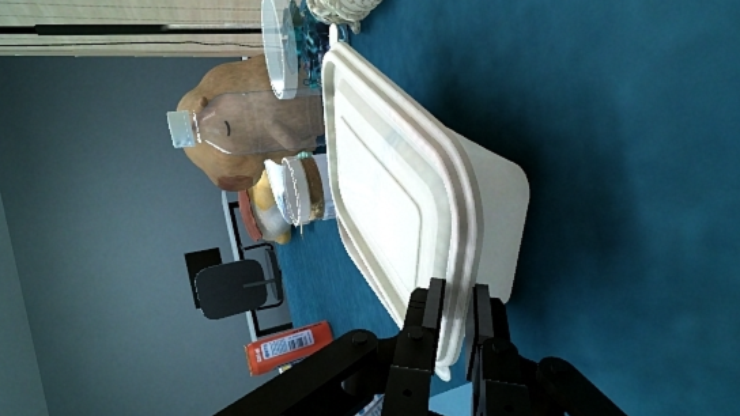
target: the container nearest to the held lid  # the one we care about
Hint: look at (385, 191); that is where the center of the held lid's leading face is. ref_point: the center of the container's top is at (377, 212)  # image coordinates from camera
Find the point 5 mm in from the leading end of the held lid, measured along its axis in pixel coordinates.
(377, 192)
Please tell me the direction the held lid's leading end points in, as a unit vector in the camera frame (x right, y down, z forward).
[0.91, -0.24, 0.34]
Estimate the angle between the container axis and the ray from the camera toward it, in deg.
70°
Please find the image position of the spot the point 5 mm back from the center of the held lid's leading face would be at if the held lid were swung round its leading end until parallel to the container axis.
(377, 192)
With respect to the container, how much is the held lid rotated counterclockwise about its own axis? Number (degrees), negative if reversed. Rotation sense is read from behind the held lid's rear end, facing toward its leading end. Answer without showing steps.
-10
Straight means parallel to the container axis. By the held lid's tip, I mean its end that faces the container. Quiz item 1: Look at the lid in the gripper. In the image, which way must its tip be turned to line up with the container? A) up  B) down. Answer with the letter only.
B
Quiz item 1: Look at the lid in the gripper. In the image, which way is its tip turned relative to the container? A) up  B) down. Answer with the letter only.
A
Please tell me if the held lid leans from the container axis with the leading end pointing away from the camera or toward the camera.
toward
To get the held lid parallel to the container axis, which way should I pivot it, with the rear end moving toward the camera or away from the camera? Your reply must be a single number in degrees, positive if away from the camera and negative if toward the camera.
-2
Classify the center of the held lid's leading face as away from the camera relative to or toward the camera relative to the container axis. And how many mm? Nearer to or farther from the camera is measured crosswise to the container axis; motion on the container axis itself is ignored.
Can't tell exactly from this view: somewhere between 38 mm toward and 27 mm toward. A closer look or another angle would help.
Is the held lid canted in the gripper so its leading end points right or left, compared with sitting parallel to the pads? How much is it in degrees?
right, 57°
